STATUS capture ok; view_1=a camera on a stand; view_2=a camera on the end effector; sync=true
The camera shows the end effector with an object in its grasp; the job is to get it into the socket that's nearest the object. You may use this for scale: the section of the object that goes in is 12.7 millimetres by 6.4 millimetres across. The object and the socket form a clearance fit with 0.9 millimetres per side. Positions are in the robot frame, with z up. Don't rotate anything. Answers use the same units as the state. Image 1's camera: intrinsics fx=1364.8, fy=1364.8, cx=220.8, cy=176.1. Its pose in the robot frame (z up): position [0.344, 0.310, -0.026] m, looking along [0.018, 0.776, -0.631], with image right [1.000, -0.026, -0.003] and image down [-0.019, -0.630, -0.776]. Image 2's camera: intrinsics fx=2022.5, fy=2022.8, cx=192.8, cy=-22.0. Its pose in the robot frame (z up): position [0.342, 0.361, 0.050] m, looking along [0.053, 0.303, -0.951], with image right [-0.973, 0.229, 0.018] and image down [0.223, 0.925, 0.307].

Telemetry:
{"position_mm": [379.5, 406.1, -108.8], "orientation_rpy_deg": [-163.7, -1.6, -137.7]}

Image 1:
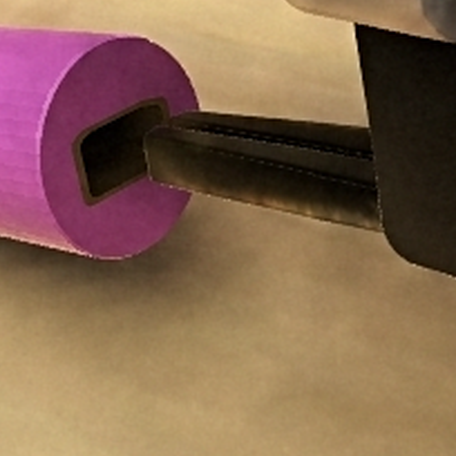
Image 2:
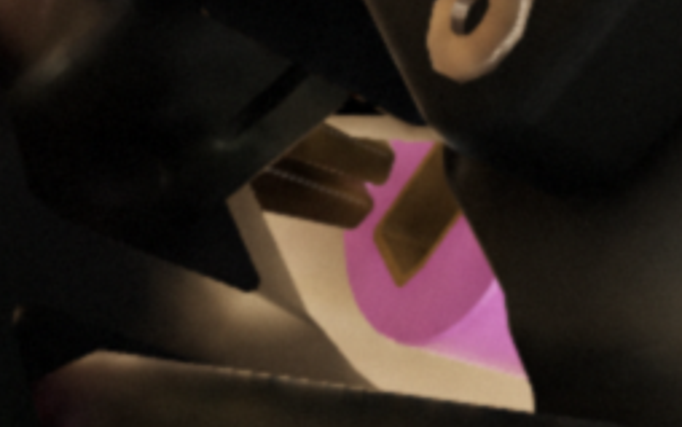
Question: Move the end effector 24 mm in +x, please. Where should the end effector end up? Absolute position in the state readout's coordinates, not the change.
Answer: [403.5, 406.1, -108.8]
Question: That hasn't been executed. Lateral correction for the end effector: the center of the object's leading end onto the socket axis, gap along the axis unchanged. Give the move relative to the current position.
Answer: [1.3, 0.3, -2.1]
